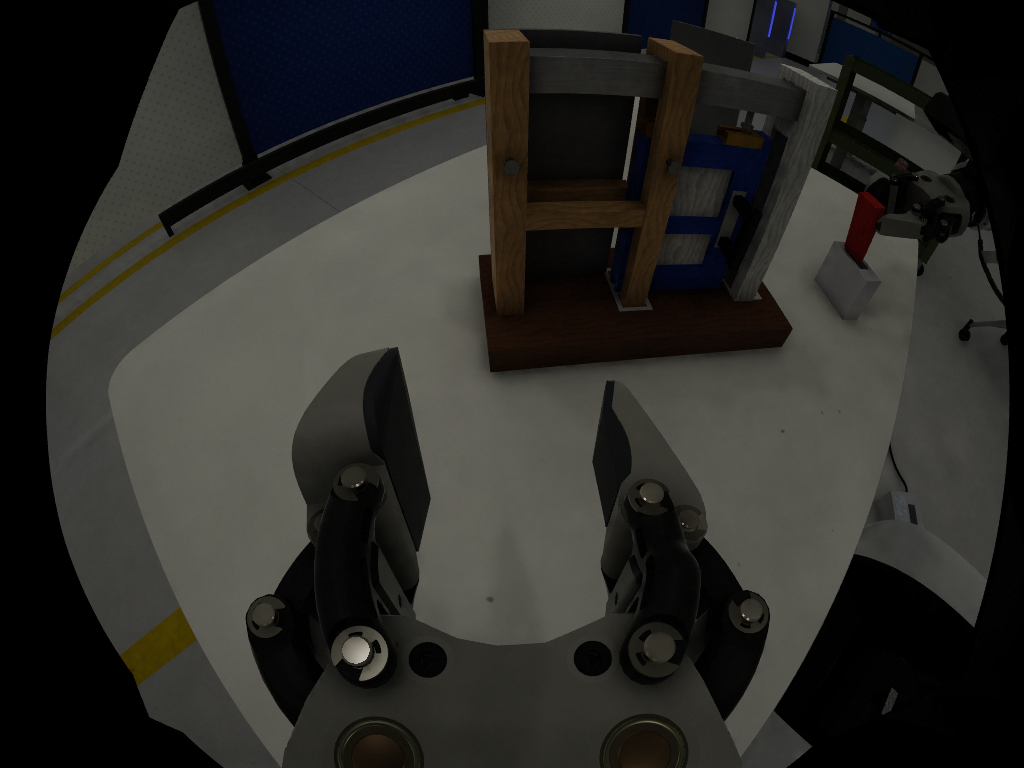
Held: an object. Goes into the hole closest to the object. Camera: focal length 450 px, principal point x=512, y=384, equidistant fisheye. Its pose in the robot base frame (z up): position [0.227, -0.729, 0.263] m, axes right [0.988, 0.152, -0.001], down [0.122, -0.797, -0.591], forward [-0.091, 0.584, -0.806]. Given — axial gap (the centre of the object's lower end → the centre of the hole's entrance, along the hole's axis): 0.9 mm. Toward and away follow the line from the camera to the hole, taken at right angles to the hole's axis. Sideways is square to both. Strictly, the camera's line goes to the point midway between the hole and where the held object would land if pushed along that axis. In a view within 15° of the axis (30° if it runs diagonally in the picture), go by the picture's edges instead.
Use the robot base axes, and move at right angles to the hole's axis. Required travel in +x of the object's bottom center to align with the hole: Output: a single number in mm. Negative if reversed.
3
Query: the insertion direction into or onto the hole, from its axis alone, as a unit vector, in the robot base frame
[0.00, 0.00, -1.00]
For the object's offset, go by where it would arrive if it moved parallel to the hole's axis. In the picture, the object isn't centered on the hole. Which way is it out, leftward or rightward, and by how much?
Leftward, 5 mm
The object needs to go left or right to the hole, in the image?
Right
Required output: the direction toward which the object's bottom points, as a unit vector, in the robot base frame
[0.17, 0.02, -0.99]
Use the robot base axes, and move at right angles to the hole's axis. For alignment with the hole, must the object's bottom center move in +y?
no
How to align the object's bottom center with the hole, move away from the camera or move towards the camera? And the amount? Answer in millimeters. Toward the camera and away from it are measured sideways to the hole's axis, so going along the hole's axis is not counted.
Can't tell exactly from this view: somewhere between 11 mm towards and 0 mm. A closer look or another angle would help.
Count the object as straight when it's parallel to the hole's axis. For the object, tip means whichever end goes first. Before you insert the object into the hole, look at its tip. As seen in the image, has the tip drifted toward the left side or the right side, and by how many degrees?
The right side, 7 degrees
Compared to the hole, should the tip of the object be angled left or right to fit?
Left.
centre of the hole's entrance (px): x=856, y=258
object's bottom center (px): x=852, y=254
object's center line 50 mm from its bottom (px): x=867, y=215
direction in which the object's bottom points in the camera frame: [0.17, 0.58, 0.79]
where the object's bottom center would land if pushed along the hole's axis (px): x=852, y=255
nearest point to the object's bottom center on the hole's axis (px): x=856, y=258
